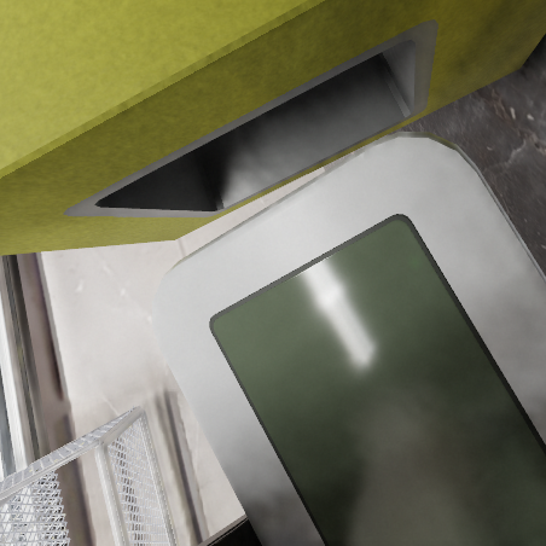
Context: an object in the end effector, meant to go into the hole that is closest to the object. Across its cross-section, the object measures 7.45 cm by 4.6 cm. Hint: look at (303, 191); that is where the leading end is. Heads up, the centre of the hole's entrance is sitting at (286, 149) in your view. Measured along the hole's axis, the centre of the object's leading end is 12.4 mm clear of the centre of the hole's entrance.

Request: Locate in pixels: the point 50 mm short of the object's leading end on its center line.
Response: (403, 365)
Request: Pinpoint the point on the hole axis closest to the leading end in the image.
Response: (303, 191)
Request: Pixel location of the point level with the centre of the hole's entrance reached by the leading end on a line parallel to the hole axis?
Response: (285, 150)
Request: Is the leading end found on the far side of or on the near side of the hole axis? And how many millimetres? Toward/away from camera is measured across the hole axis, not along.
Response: far side, 0.1 mm
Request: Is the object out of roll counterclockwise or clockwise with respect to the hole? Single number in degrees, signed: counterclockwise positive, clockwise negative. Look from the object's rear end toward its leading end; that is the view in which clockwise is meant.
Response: +5.8
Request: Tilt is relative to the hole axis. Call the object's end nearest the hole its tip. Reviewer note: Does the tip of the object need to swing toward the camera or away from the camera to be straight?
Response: The tip needs to swing 8.9° away from the camera.
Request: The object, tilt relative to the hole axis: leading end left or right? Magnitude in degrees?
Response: left, 7.2°
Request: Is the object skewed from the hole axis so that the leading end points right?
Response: no
